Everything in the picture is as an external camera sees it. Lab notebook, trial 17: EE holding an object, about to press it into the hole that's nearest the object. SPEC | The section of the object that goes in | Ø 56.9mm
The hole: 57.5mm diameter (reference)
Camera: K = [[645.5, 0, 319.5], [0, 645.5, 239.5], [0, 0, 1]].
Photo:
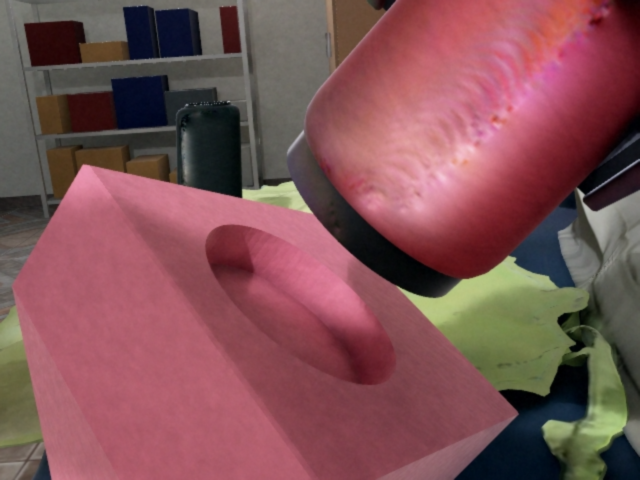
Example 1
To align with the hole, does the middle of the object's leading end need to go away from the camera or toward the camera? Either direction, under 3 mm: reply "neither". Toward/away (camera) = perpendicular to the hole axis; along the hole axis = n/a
neither
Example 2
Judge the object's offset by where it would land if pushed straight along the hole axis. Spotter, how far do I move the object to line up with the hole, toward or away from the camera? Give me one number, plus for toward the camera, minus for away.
+1.2 mm
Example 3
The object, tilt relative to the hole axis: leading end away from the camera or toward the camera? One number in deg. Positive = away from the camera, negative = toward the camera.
7.6
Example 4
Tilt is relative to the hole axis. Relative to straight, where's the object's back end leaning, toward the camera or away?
It's leaning toward the camera.
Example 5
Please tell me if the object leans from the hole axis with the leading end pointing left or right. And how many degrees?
4.8° left
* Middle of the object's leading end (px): x=372, y=215
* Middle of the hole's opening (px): x=304, y=298
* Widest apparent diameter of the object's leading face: 215 px
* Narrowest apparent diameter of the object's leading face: 77 px
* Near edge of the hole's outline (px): x=271, y=339
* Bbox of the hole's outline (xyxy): [205, 224, 396, 384]
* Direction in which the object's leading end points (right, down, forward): [-0.61, 0.67, 0.43]
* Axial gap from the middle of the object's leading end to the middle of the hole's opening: 27.3 mm
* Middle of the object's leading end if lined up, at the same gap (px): x=370, y=214
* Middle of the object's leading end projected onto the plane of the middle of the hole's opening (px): x=307, y=297
